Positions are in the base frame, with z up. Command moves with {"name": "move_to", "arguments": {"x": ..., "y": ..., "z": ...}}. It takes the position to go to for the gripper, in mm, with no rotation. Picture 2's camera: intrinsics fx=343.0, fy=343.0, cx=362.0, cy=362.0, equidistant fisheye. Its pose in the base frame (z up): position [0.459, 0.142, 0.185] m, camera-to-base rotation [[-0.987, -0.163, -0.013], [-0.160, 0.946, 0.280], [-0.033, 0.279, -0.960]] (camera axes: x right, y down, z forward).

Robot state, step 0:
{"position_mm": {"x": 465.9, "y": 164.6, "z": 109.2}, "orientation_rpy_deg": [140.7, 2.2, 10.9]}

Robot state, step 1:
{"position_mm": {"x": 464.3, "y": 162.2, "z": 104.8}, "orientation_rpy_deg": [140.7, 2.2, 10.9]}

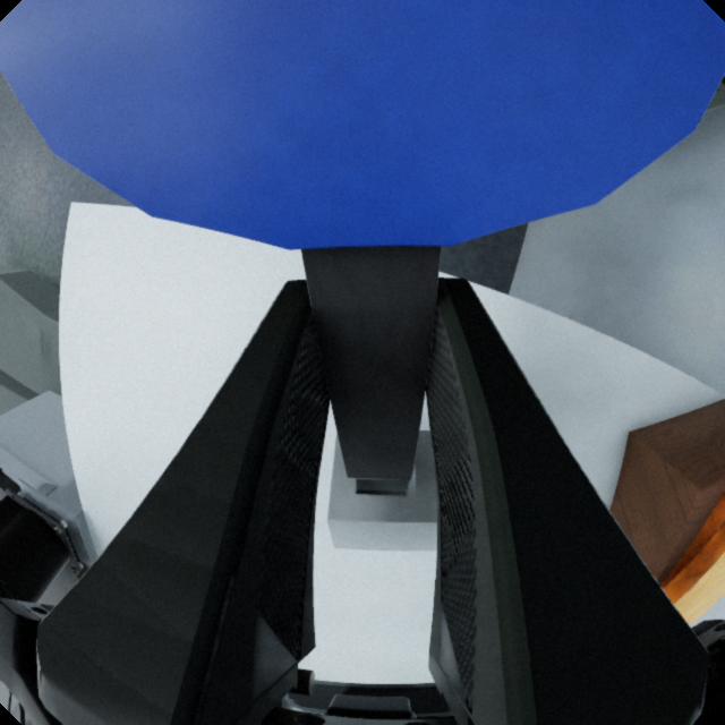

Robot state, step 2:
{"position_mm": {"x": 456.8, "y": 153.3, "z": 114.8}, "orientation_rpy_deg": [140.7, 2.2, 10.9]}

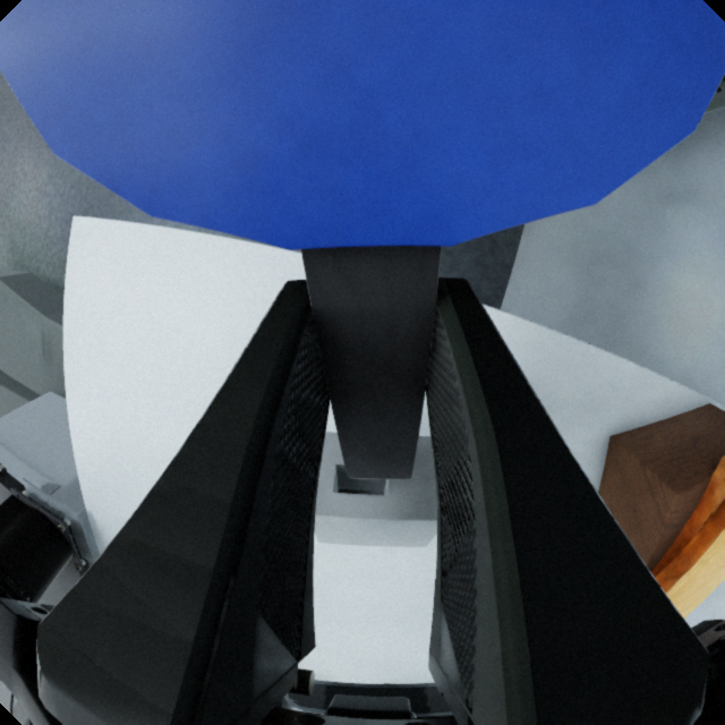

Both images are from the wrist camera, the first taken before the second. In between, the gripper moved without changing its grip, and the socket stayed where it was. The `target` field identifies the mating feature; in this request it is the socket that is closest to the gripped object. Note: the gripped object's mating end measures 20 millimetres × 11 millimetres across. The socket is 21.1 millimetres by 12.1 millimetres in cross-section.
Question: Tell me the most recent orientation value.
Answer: [140.7, 2.2, 10.9]
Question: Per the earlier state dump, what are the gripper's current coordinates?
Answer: {"x": 456.8, "y": 153.3, "z": 114.8}
